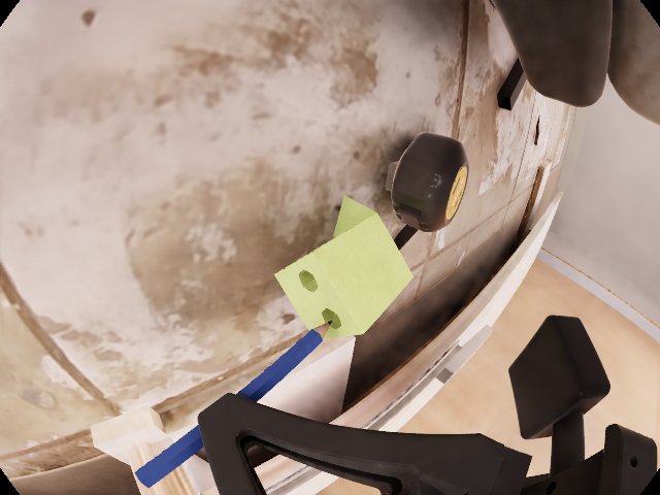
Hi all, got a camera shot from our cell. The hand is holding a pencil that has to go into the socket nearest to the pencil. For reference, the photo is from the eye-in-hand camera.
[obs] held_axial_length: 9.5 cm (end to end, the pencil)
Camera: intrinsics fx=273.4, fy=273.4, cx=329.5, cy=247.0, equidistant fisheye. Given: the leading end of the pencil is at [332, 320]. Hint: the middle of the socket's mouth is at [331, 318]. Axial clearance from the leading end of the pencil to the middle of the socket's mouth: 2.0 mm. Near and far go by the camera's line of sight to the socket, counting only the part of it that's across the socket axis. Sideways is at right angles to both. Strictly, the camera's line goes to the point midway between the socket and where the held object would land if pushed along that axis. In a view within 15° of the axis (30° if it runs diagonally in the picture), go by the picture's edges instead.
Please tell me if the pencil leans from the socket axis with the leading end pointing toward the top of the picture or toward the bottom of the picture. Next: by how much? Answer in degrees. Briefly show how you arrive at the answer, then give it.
Leading end at [332, 320]
50 mm back along its center line: [241, 401]
If it were straight, that would be at [239, 398]
The difference has a component of 4.1 px toward the bottom of the picture
At about 3.0 px/mm, that's 4.1 / 3.0 = 1.4 mm
Its rear end leans asin(1.4 / 50) = 2° that way, so its leading end points toward the top of the picture
Answer: 2 deg up
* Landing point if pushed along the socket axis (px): [335, 317]
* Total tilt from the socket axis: 2 deg
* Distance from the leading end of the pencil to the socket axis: 2.9 mm
